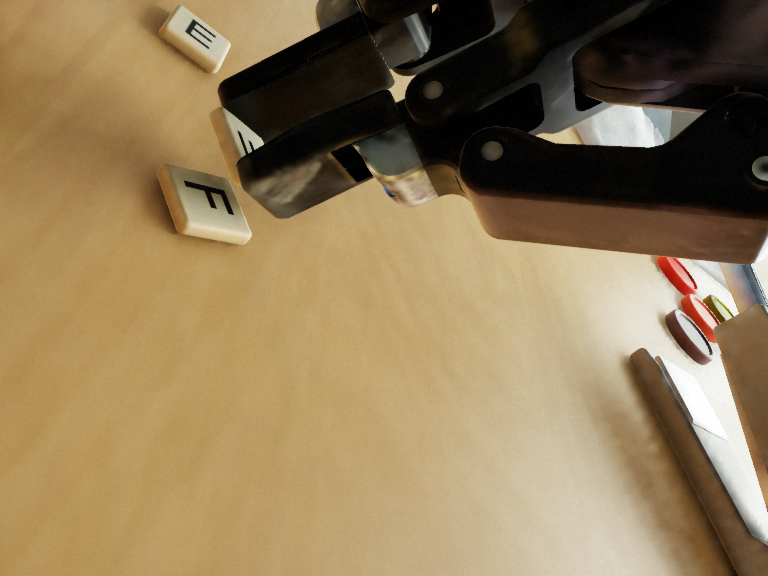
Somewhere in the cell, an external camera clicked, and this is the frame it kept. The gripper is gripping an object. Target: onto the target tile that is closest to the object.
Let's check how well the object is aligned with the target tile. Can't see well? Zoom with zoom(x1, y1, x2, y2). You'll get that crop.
zoom(110, 50, 300, 240)
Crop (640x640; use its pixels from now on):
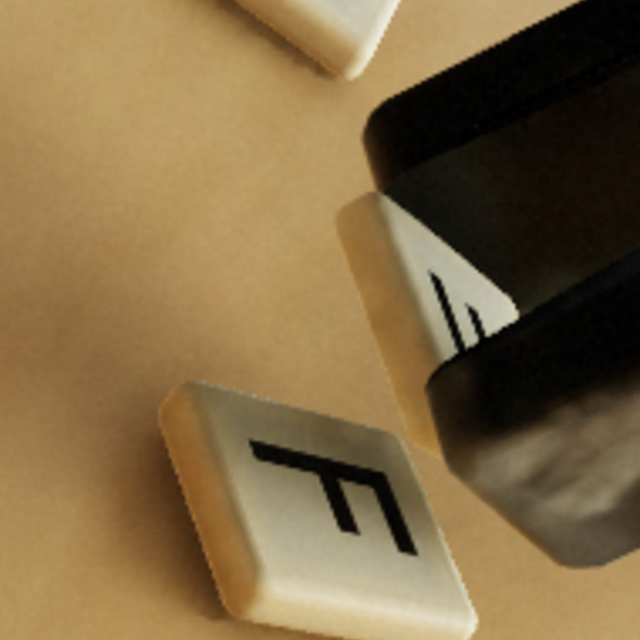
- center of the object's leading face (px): (435, 369)
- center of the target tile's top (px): (335, 500)
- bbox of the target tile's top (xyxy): [176, 366, 490, 629]
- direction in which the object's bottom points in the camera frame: [-0.88, 0.42, 0.24]
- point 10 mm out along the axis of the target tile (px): (417, 400)
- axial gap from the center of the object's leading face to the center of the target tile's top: 7.1 mm
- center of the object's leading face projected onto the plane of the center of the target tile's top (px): (379, 437)

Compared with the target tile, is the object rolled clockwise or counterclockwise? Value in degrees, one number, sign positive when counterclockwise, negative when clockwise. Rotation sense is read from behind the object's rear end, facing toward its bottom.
+9.2

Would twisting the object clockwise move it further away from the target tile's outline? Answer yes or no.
No

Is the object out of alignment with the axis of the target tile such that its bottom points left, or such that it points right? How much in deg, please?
left, 20.0°

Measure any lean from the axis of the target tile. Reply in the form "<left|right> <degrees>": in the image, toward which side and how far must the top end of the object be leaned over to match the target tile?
left 20.0

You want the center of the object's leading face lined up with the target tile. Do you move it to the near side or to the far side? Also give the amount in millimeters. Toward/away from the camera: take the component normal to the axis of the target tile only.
near side, 10.0 mm

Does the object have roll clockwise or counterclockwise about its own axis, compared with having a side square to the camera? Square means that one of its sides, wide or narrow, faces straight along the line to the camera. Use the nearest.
clockwise

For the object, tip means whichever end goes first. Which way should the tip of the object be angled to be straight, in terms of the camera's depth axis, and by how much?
Away from the camera, 8.9°

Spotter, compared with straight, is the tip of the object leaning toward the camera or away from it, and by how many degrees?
Toward the camera, 8.9°
